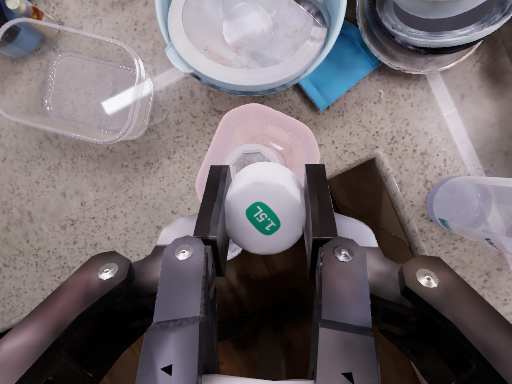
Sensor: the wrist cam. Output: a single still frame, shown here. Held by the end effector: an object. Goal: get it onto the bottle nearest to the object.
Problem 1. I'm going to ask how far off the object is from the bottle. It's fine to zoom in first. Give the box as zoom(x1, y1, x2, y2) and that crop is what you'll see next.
zoom(190, 110, 350, 270)
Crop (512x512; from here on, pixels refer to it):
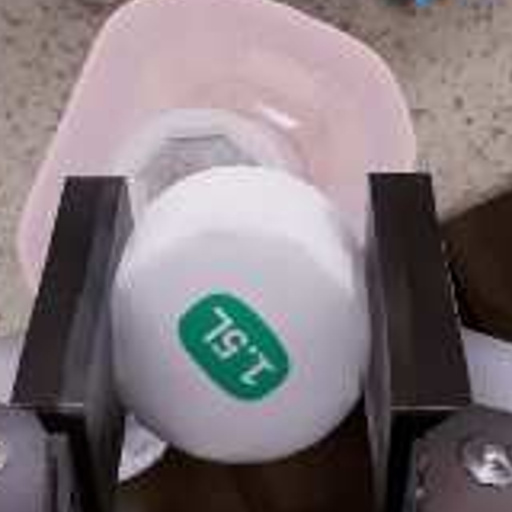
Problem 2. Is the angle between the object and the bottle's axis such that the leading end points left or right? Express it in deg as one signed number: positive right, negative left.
1
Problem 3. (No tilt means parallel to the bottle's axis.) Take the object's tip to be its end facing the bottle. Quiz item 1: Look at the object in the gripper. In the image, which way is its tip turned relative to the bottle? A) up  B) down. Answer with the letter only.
A
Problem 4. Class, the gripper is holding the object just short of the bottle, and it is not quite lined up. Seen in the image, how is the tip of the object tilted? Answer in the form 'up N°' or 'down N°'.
up 13°
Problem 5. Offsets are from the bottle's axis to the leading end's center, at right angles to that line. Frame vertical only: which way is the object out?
Toward the bottom
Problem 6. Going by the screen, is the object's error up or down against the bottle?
The error is down on the screen.
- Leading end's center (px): [243, 282]
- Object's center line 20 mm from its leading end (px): [236, 345]
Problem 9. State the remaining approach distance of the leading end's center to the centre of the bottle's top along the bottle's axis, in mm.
Unclear when looking along the axis: roughly 20 to 36 mm. A side view would settle it.
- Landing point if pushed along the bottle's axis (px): [246, 261]
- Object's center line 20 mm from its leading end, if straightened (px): [240, 303]
